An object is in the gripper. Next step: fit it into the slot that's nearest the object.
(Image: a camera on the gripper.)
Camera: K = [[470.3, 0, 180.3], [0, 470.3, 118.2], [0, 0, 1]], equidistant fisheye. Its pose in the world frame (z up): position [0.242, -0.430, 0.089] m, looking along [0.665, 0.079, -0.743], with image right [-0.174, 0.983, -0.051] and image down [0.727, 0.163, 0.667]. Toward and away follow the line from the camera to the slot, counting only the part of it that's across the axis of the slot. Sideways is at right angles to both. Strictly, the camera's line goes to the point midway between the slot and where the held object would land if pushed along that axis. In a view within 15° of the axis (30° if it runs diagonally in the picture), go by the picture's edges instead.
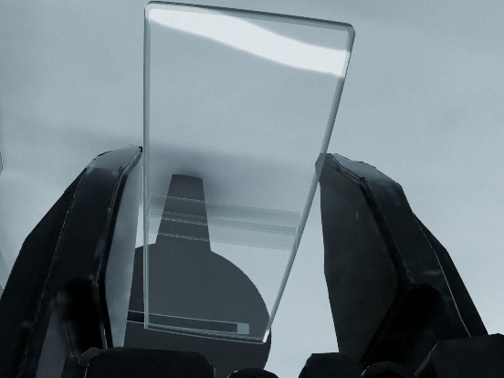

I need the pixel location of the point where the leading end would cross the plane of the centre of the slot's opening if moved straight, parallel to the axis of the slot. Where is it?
x=201, y=340
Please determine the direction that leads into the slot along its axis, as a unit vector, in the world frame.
[1.00, 0.00, 0.00]
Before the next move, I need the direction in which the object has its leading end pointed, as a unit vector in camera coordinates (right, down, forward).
[-0.05, 0.84, 0.54]
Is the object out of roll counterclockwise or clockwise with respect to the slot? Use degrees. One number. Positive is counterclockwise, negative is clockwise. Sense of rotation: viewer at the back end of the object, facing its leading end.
-7
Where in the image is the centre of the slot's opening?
x=179, y=322
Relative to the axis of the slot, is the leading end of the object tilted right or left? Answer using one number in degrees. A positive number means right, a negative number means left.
11
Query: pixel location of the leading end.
x=204, y=335
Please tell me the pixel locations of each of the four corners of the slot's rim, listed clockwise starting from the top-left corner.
x=119, y=309, x=237, y=323, x=237, y=332, x=118, y=319
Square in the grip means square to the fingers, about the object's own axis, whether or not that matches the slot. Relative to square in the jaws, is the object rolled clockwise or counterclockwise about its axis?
Clockwise
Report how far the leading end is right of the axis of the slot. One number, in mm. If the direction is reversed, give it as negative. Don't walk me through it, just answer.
9.8
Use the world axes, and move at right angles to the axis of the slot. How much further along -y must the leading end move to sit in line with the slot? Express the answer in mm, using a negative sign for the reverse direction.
8.1
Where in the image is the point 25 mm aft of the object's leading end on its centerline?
x=212, y=292
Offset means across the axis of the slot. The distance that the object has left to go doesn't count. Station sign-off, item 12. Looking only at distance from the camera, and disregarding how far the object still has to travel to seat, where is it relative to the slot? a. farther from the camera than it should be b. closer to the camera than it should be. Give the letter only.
b
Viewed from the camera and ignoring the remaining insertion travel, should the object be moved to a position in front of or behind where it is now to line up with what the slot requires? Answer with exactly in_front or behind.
behind
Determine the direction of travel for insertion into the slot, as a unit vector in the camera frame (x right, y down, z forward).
[-0.17, 0.73, 0.66]
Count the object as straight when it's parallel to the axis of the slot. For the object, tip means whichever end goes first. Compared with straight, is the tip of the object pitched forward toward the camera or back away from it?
The tip is pitched forward toward the camera.
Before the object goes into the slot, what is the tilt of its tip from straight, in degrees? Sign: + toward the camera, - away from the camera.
+5°
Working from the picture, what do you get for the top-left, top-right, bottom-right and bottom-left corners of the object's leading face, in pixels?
x=147, y=324, x=263, y=339, x=263, y=344, x=145, y=329
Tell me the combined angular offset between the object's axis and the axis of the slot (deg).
12
